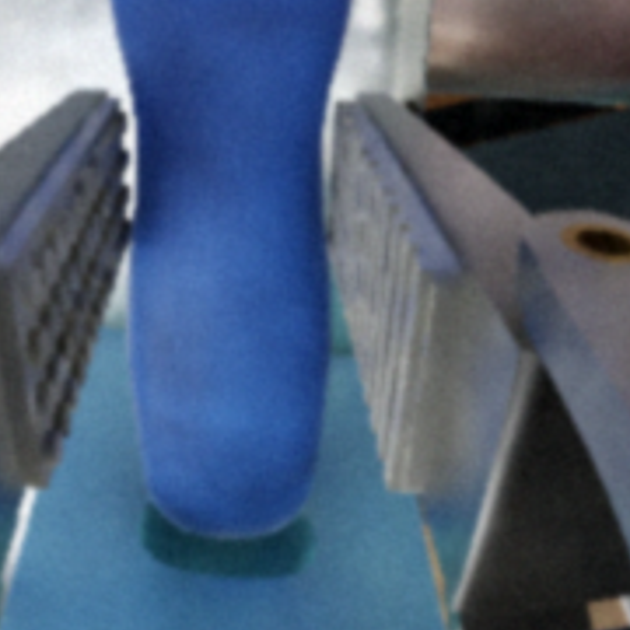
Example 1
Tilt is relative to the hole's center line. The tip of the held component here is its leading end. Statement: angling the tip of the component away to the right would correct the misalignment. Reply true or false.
false
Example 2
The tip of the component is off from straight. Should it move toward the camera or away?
toward
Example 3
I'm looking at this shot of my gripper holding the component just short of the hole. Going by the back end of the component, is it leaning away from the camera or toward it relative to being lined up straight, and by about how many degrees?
Toward the camera, 2°
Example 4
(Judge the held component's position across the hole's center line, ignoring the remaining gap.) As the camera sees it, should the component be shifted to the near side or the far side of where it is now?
the near side
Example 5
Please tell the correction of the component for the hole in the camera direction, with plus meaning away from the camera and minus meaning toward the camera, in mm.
-1.9 mm
